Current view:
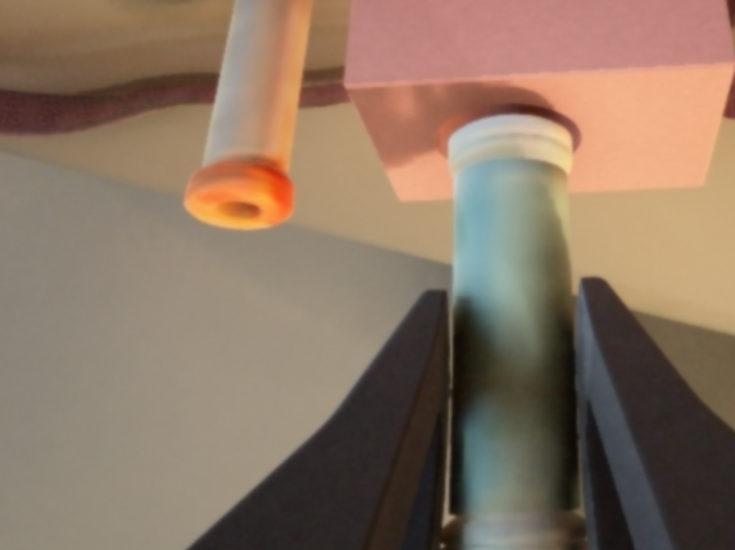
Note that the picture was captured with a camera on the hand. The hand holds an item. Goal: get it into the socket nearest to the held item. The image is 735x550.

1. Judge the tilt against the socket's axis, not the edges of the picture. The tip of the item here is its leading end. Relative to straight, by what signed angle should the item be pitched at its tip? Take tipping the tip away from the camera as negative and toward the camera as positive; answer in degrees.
-5.0°
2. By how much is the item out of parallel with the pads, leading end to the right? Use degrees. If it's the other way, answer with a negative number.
-0.7
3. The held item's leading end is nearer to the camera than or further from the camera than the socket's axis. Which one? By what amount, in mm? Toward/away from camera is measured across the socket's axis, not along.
9.0 mm nearer
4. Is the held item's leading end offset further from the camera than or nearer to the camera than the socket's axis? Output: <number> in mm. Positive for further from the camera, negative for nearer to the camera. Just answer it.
-9.0
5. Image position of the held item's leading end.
x=510, y=136
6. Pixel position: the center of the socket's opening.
x=508, y=141
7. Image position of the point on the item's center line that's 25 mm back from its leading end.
x=512, y=306
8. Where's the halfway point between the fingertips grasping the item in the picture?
x=512, y=320
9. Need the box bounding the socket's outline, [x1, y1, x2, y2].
[434, 103, 581, 173]
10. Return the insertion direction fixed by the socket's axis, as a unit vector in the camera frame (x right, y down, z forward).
[-0.03, -0.87, 0.49]
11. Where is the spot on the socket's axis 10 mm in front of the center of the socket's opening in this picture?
x=509, y=198
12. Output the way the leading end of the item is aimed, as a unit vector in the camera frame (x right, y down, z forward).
[-0.02, -0.91, 0.41]
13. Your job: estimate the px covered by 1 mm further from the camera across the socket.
3.0
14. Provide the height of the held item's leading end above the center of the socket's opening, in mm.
4.1
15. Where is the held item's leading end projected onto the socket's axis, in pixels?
x=508, y=164
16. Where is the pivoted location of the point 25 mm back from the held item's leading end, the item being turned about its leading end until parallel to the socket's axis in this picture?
x=512, y=302
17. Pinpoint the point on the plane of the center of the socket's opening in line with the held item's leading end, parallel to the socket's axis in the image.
x=509, y=112
